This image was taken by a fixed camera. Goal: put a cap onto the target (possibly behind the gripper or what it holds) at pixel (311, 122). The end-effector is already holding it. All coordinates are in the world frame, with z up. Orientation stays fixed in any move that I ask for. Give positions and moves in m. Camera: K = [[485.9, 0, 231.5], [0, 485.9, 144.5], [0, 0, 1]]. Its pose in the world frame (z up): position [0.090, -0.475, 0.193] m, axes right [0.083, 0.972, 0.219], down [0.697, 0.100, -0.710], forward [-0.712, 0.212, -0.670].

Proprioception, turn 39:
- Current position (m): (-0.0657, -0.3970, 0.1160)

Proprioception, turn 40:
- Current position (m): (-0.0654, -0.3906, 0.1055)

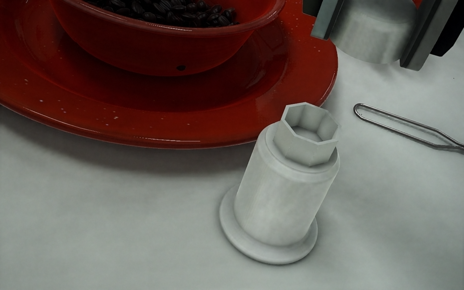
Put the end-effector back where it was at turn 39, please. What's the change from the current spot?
(-0.0003, -0.0064, 0.0105)
